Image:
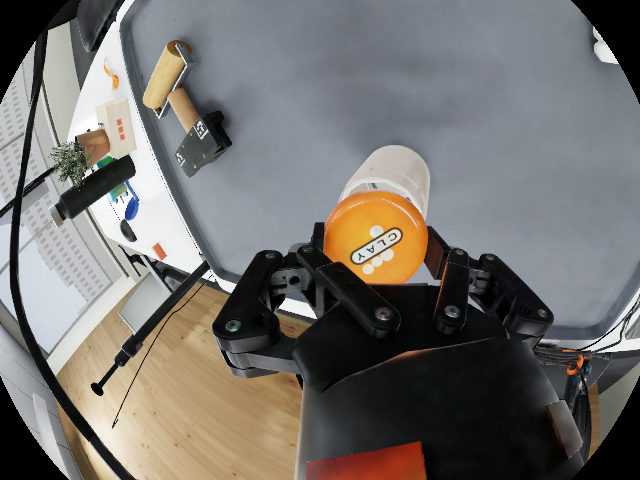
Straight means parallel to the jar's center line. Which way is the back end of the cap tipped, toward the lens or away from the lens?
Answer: Toward the lens

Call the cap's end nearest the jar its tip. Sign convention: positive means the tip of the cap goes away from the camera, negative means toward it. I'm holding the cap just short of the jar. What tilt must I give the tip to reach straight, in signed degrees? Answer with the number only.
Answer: -24

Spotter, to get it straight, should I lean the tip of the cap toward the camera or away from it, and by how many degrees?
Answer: Toward the camera, 24°

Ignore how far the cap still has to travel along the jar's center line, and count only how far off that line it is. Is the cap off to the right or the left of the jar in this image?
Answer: The right

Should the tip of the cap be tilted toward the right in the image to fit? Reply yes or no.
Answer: yes

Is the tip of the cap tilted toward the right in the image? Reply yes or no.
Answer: no

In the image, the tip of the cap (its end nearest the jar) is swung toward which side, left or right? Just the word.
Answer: left

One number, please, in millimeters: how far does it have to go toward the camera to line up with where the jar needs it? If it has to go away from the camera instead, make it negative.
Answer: +5 mm
